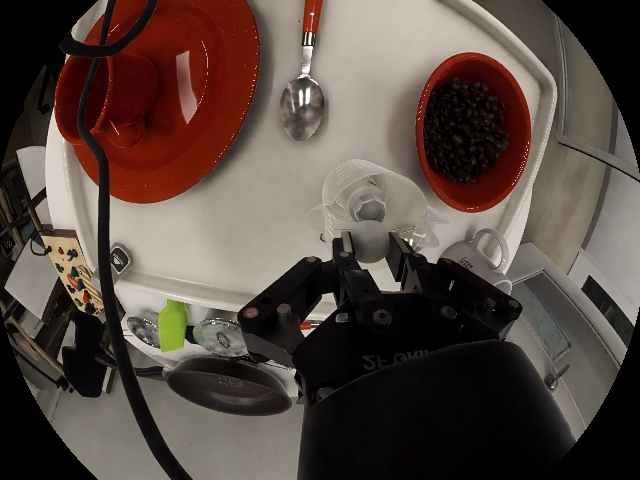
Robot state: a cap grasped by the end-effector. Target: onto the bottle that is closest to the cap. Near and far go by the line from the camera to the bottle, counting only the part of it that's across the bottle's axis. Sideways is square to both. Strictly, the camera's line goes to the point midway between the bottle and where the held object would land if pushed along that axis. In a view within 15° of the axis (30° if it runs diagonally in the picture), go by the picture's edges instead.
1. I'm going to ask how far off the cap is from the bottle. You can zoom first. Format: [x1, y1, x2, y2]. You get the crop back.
[320, 190, 420, 290]
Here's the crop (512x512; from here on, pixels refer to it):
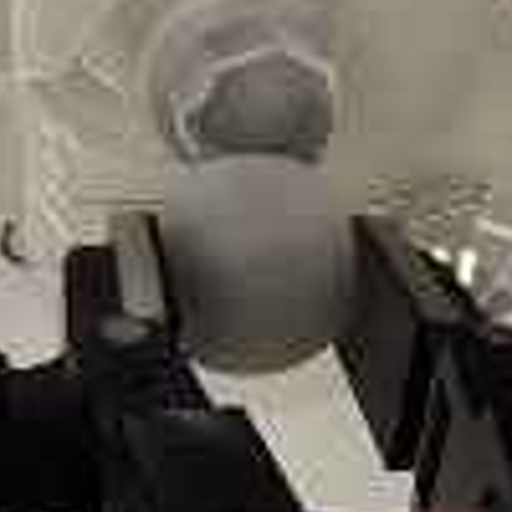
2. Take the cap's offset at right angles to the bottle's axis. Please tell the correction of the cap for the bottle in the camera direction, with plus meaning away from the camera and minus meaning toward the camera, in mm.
-7 mm
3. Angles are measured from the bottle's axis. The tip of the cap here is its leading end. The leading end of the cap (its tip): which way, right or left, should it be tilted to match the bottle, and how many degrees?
Left, 10.8°
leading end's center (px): x=245, y=242
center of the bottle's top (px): x=266, y=121
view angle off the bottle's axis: 30.4 degrees
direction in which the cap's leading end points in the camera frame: [0.03, -0.65, 0.76]
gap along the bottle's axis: 14 mm
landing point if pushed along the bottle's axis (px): x=221, y=196
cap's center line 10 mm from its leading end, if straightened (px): x=264, y=278
